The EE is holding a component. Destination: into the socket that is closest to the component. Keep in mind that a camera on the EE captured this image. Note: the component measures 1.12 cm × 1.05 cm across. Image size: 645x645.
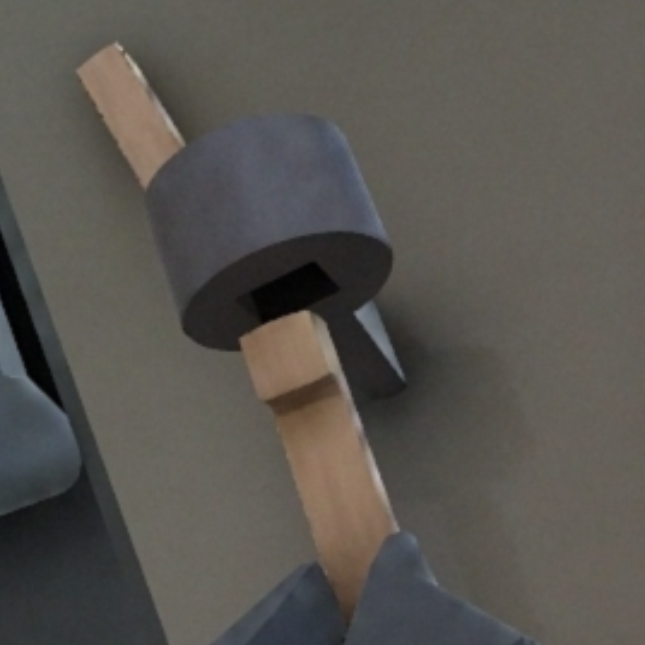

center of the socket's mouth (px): [288, 294]
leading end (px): [280, 323]
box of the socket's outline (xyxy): [233, 260, 342, 327]
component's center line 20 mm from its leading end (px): [323, 447]
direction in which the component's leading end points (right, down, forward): [-0.28, -0.89, 0.36]
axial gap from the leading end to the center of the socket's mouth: 6.0 mm
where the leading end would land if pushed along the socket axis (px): [267, 289]
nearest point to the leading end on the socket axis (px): [300, 327]

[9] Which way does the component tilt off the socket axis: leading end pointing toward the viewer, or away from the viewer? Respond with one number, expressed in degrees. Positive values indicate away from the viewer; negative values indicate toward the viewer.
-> -7

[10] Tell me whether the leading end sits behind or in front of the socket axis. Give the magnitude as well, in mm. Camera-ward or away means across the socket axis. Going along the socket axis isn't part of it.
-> in front, 3.9 mm

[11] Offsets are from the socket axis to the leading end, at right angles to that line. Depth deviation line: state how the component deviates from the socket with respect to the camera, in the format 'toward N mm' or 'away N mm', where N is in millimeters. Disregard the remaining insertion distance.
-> toward 3.9 mm

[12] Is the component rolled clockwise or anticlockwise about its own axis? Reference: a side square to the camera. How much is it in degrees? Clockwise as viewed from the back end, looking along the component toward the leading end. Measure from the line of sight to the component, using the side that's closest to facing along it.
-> anticlockwise, 12°
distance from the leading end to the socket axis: 4.8 mm
